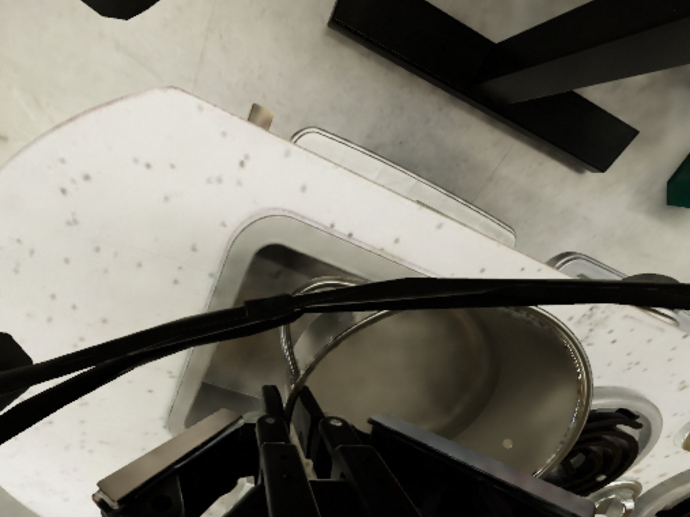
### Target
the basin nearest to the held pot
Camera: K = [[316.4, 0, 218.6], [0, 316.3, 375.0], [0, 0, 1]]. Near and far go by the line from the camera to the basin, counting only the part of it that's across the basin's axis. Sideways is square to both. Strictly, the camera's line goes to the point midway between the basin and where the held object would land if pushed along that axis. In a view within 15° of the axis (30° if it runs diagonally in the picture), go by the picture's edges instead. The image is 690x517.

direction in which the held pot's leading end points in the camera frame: [0.12, -0.46, 0.88]

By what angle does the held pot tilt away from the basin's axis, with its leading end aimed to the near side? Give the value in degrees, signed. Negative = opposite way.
-9.0

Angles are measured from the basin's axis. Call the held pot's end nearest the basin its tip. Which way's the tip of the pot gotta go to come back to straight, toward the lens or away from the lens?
Toward
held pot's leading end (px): (378, 374)

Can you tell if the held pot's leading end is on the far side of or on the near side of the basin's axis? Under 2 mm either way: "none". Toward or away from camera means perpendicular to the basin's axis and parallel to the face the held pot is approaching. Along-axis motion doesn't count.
near side
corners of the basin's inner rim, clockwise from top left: (261, 236), (557, 357), (408, 493), (180, 433)
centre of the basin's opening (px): (353, 398)
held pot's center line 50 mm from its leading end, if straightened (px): (420, 428)
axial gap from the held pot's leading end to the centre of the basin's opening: 21.8 mm

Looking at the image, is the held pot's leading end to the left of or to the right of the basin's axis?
right

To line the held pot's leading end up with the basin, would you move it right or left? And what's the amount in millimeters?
left, 21.7 mm

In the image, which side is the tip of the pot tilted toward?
Right
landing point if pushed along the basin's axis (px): (364, 357)
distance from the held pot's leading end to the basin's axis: 35.7 mm
